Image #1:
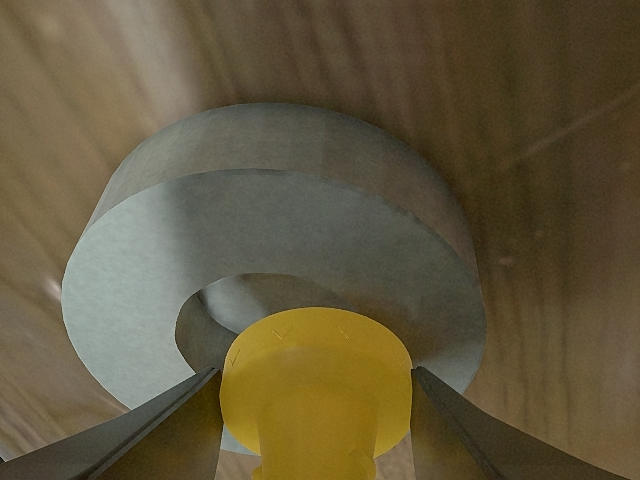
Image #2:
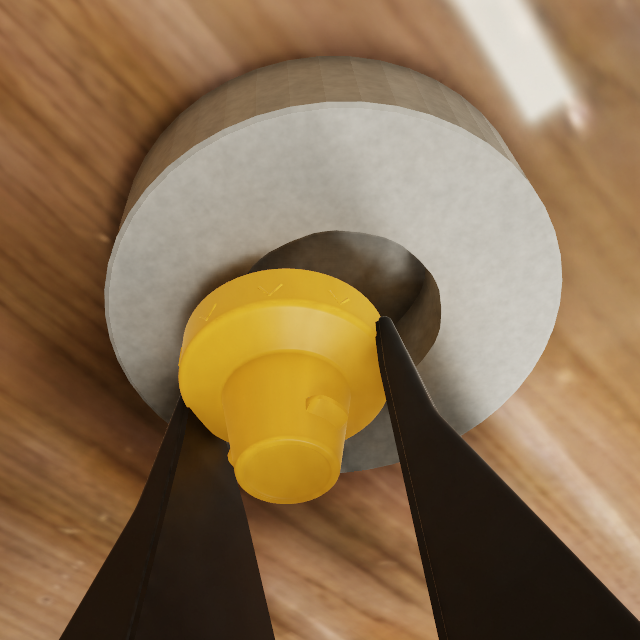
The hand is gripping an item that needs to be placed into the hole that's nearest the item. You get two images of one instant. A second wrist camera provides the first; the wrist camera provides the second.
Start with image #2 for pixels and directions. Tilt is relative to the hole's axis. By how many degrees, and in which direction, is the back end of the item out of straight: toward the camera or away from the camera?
3°, away from the camera

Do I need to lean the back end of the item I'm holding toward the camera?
Yes.

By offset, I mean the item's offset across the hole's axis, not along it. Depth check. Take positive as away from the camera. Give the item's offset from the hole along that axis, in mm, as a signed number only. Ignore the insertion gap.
+1.2

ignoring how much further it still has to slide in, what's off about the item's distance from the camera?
it's too far

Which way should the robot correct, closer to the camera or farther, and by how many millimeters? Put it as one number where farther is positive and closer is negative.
-1.2 mm

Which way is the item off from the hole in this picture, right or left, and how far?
Left, 10.6 mm

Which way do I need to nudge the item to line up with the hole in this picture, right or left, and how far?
Right, 10.6 mm

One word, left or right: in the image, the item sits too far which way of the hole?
left
